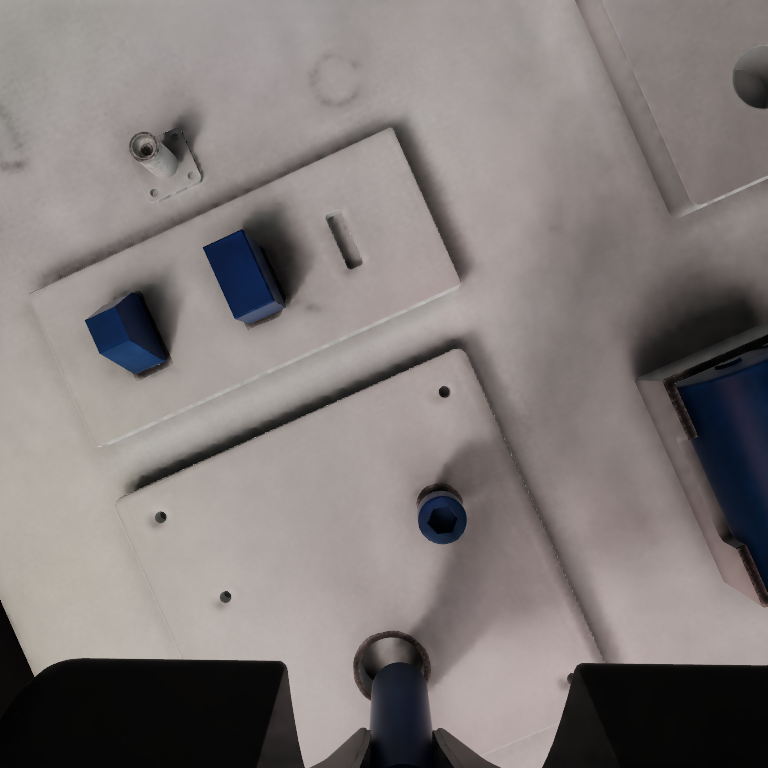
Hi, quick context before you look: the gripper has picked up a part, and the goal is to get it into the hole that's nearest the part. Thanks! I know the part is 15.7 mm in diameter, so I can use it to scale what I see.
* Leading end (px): (399, 689)
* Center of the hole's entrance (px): (392, 669)
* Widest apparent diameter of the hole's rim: 65 px
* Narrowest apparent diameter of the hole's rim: 63 px
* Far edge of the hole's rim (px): (391, 701)
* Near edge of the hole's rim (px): (392, 637)
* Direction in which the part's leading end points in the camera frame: [0.01, 0.01, 1.00]
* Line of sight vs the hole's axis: 25 deg
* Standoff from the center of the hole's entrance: 4 mm
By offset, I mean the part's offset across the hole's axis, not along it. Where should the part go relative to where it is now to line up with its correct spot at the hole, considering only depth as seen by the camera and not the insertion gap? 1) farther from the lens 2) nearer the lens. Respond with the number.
2
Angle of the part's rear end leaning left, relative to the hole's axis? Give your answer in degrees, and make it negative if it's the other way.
-1
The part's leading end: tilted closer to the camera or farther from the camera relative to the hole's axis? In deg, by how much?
Farther, 1 deg
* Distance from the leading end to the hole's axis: 4 mm
